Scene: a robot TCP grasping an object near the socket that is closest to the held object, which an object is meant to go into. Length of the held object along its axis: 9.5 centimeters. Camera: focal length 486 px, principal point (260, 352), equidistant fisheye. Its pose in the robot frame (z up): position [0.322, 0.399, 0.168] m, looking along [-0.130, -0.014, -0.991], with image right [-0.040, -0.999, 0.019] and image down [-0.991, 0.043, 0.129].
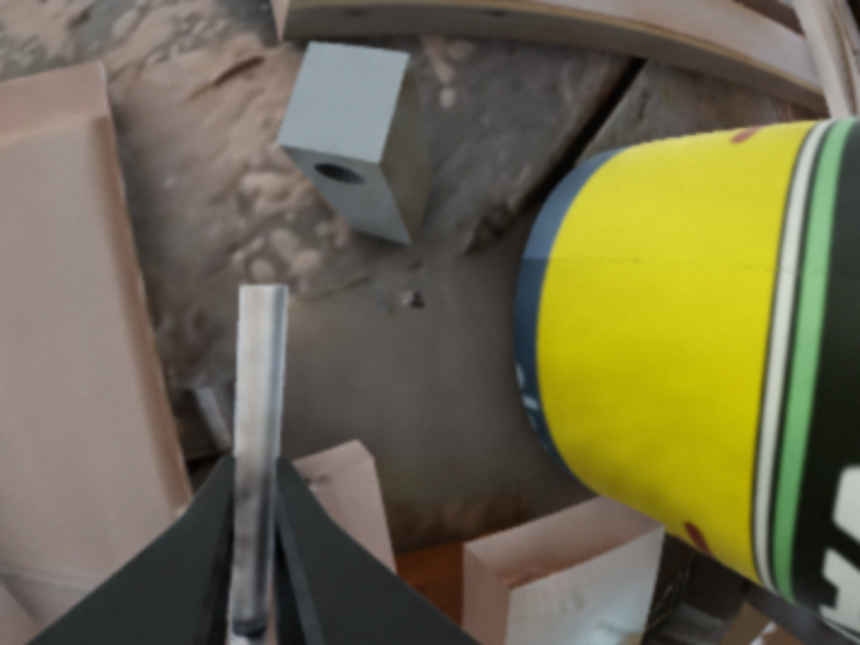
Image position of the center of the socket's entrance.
(339, 174)
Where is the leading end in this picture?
(264, 283)
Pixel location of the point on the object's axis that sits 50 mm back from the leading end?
(255, 498)
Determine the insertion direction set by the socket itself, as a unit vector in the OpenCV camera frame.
[0.29, -0.95, -0.12]
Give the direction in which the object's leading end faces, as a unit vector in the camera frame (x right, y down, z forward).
[0.04, -0.99, -0.11]
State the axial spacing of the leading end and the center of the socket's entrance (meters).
0.0287 m
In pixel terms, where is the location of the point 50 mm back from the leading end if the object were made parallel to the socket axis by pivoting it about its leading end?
(202, 488)
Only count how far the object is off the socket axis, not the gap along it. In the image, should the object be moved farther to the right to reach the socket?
Yes
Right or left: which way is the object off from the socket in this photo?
It's off to the left.
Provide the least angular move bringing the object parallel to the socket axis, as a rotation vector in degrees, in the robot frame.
[0, -1, -15]
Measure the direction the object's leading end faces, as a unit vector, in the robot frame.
[1.00, -0.08, -0.01]
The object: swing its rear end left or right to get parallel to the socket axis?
Left
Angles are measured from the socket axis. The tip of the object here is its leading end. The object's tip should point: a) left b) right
b
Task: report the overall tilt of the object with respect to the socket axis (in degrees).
15 degrees
